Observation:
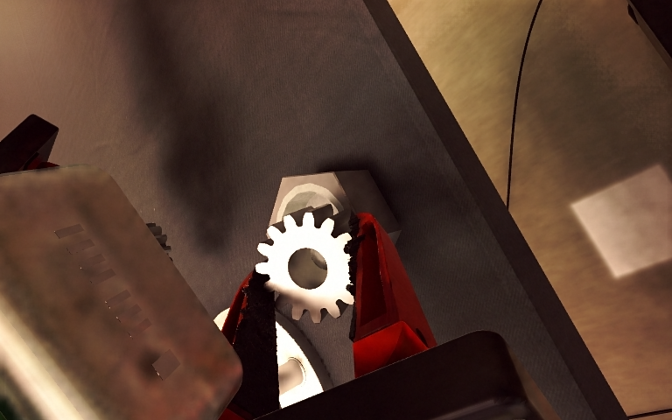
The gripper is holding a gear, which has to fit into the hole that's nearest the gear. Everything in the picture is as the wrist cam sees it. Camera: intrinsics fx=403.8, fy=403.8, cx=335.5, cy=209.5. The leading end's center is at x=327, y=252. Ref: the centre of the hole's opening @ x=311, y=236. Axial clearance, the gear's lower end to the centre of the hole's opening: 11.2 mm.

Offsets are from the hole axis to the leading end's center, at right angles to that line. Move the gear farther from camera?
Yes

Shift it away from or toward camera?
Away

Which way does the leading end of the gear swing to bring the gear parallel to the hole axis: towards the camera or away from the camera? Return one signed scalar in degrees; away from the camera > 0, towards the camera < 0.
-24

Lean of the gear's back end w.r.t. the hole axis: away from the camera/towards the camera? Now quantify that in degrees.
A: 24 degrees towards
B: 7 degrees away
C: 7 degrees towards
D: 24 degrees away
A

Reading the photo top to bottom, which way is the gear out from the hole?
Toward the bottom
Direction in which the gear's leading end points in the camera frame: [0.27, -0.13, 0.95]
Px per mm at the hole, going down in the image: 2.1
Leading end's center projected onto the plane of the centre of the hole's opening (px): x=344, y=248
